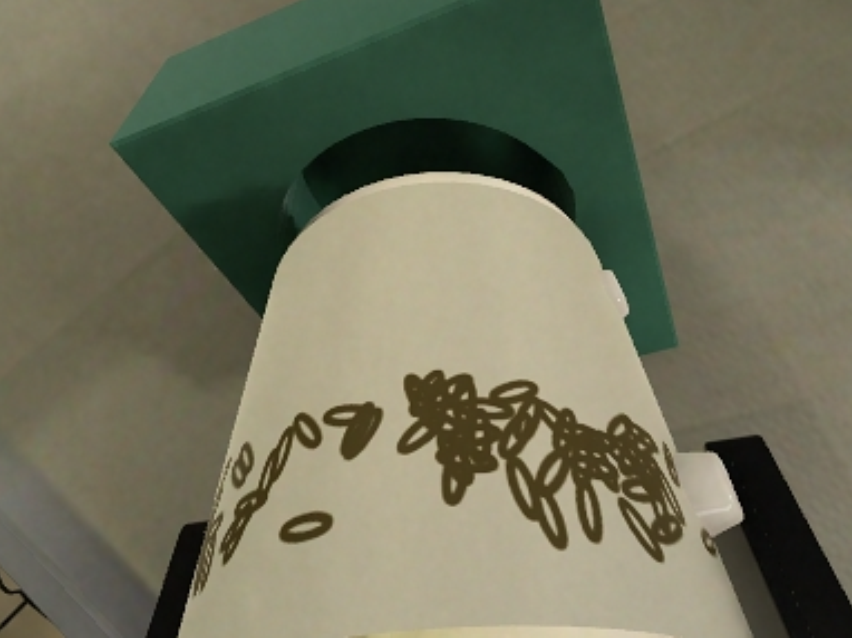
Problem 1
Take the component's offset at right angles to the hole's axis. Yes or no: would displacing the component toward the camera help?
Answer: No
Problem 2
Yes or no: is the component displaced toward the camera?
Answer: Yes
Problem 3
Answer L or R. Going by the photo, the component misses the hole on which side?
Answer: R
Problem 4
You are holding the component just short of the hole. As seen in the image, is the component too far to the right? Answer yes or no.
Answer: Yes
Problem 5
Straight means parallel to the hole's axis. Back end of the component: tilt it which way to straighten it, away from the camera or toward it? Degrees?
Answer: Toward the camera, 2°
